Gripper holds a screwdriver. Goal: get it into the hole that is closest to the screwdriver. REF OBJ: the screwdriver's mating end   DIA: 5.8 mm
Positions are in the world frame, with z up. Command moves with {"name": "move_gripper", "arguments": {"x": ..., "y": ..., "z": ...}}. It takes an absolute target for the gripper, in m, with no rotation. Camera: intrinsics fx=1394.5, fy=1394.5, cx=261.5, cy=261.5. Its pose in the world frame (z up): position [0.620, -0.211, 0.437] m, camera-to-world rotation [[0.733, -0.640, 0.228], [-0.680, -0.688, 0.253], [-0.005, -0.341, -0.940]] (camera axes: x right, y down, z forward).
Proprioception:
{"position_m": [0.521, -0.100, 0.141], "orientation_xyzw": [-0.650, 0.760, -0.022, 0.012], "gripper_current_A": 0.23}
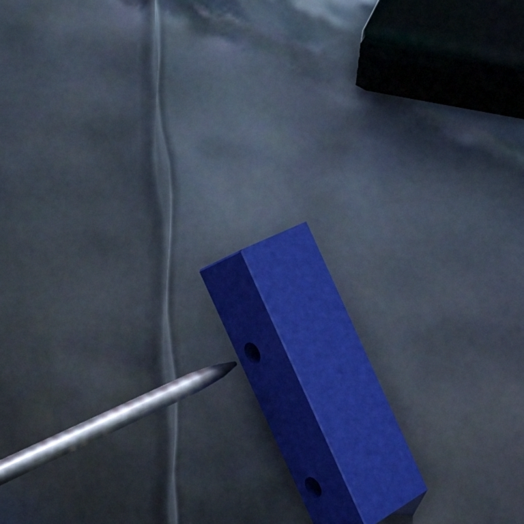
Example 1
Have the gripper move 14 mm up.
{"name": "move_gripper", "arguments": {"x": 0.521, "y": -0.100, "z": 0.155}}
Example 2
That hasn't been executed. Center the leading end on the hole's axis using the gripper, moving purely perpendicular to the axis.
{"name": "move_gripper", "arguments": {"x": 0.522, "y": -0.100, "z": 0.142}}
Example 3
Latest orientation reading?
[-0.650, 0.760, -0.022, 0.012]
